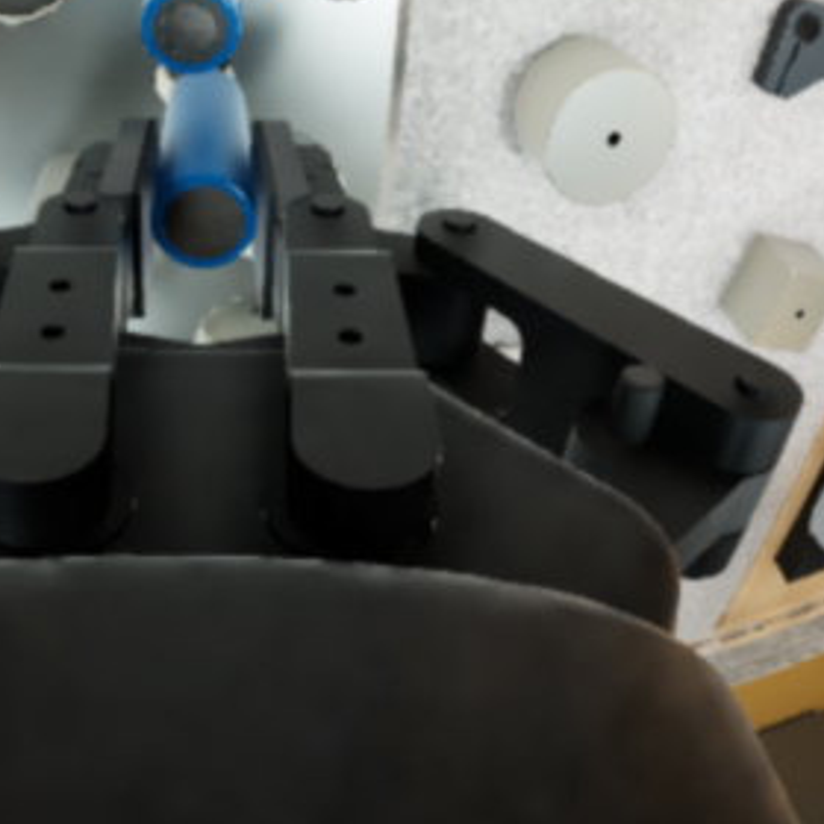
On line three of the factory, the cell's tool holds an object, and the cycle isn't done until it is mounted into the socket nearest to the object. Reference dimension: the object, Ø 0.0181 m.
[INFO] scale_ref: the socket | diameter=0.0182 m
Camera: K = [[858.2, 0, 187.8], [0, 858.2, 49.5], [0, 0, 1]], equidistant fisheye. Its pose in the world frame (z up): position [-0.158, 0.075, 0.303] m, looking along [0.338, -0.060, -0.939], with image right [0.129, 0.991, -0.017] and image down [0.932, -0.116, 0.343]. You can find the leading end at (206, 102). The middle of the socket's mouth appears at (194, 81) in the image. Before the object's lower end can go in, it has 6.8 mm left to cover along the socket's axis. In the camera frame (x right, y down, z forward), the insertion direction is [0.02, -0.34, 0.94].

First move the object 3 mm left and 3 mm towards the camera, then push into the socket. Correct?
No. Swing the object's back end 5° away from the camera, pivoting on its leading end. Then make that move, and push it straight in.
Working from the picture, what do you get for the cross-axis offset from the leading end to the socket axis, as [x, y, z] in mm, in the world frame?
[-3.1, -2.5, 0.0]
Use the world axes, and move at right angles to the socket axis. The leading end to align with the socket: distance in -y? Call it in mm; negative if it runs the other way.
3
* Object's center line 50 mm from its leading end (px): (204, 190)
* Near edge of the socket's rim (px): (194, 45)
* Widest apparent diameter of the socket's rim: 76 px
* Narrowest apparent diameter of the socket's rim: 69 px
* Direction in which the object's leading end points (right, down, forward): [0.03, -0.26, 0.96]
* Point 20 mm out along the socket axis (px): (193, 115)
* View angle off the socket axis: 22°
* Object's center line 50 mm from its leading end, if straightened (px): (206, 211)
